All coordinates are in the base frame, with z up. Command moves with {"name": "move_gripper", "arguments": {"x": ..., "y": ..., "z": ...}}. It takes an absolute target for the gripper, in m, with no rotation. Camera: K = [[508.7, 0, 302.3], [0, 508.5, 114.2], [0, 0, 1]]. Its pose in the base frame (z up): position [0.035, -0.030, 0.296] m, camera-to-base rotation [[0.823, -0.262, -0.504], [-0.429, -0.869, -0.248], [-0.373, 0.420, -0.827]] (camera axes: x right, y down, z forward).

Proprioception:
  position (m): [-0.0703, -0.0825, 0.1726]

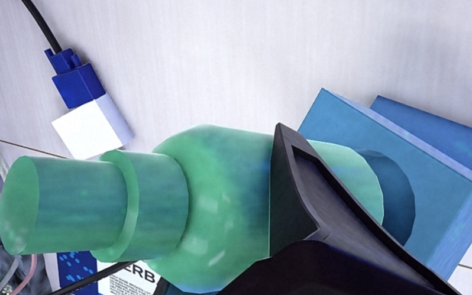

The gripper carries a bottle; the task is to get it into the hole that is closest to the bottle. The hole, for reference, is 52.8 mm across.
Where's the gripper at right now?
[-0.0703, -0.0825, 0.1726]
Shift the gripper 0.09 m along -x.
{"name": "move_gripper", "arguments": {"x": -0.1603, "y": -0.0825, "z": 0.1726}}
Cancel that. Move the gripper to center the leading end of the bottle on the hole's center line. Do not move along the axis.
{"name": "move_gripper", "arguments": {"x": -0.0778, "y": -0.0809, "z": 0.1718}}
